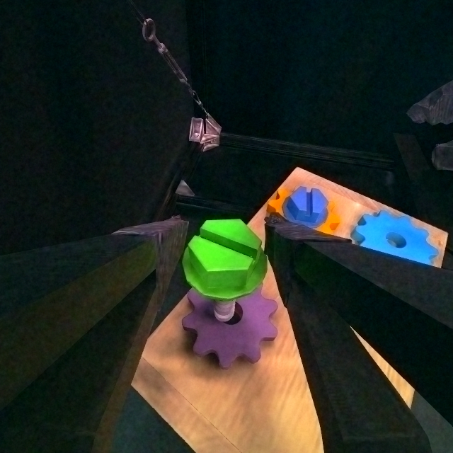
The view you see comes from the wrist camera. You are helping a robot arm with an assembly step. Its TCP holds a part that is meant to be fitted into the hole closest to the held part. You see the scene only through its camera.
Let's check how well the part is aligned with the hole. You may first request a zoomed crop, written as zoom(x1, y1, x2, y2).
zoom(180, 270, 280, 370)
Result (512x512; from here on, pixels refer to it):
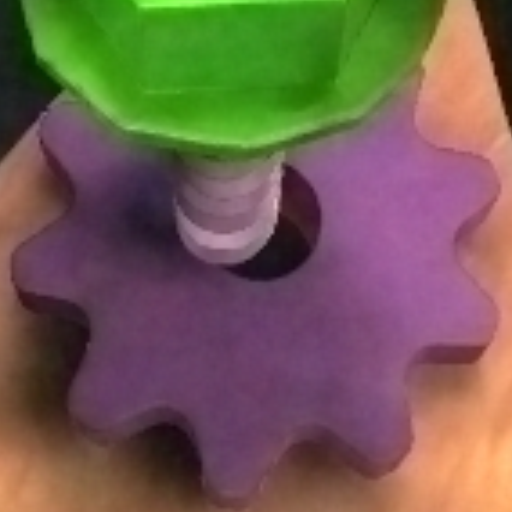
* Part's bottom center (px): [225, 216]
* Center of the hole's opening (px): [260, 216]
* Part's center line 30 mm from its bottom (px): [228, 75]
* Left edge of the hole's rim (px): [199, 211]
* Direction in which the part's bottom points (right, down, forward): [-0.01, 0.68, 0.74]
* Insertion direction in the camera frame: [-0.02, 0.60, 0.80]
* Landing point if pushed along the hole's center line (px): [225, 226]
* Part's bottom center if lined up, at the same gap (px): [261, 206]
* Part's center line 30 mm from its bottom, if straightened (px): [229, 104]
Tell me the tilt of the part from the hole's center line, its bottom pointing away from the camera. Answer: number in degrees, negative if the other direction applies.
-5
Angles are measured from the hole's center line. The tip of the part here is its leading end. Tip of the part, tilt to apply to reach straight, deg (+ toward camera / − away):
-5°
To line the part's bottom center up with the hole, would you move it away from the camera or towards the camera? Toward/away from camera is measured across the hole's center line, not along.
Away
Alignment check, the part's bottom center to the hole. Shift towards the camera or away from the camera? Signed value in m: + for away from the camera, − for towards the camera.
+0.0014
